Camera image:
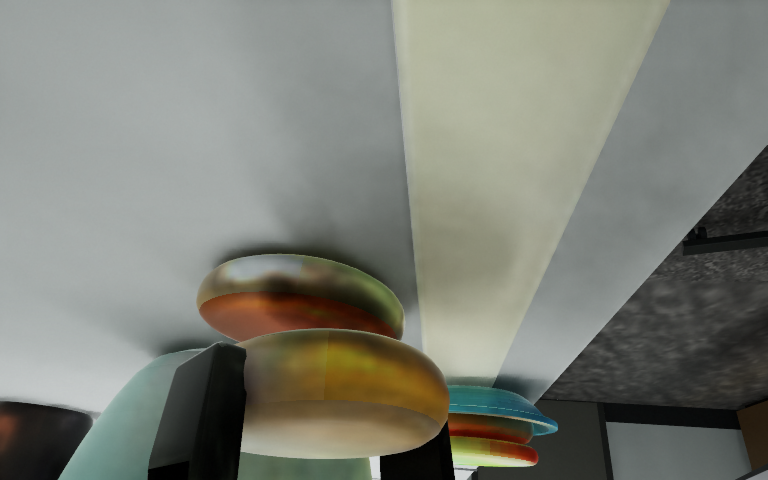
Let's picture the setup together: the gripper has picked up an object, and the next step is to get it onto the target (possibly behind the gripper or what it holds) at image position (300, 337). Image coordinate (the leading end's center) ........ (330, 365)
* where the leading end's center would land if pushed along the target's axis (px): (336, 316)
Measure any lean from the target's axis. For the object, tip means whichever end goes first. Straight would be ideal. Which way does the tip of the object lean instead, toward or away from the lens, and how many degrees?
Away from the lens, 5.6°
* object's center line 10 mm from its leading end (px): (328, 403)
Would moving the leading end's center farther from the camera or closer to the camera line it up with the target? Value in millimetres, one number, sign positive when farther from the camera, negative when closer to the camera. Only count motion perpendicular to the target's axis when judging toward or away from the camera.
24
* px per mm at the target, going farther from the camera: 0.9
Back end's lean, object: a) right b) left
a
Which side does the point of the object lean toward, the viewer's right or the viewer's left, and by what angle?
The viewer's left, 5.0°
